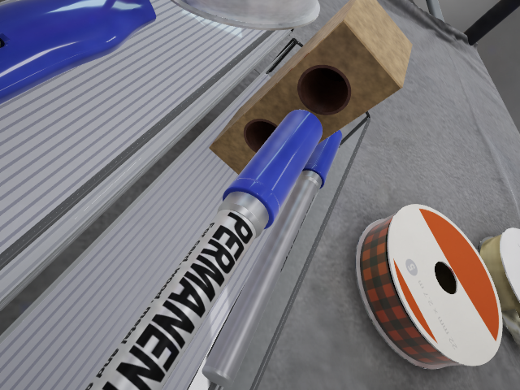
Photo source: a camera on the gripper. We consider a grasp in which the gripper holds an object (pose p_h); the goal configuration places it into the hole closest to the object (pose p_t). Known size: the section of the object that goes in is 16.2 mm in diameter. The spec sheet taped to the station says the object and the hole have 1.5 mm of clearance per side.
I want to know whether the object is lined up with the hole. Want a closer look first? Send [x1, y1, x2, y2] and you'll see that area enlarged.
[180, 30, 390, 240]
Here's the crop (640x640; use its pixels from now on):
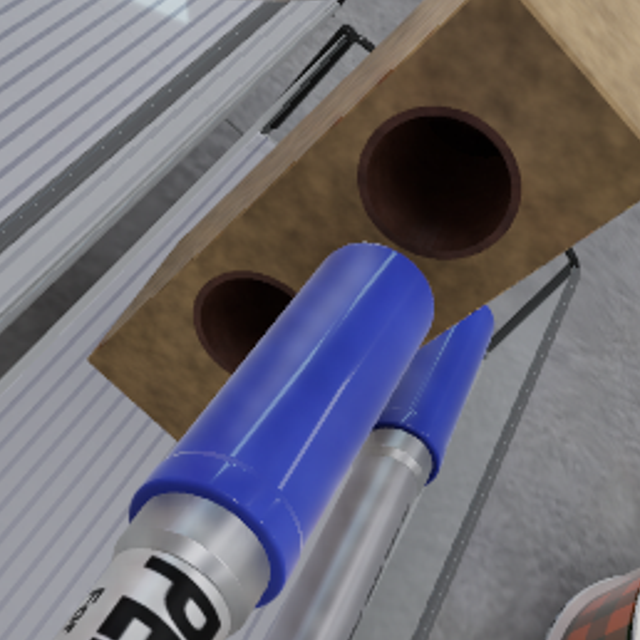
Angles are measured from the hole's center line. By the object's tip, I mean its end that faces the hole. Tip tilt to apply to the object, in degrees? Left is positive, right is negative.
+4.2°
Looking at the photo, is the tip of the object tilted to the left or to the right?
To the right.
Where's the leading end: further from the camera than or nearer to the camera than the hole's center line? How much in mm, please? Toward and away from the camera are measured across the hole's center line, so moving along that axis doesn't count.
Further, 6.6 mm
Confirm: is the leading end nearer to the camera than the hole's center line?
No
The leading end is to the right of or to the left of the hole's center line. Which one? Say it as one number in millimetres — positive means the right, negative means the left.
-0.5
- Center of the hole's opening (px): (437, 186)
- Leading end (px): (375, 297)
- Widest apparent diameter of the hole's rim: 147 px
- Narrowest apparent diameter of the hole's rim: 132 px
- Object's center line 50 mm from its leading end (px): (189, 568)
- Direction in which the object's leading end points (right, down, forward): [0.43, -0.64, 0.64]
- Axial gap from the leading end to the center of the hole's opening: 17.9 mm
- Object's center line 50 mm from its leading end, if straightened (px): (224, 585)
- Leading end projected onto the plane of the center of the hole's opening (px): (413, 224)
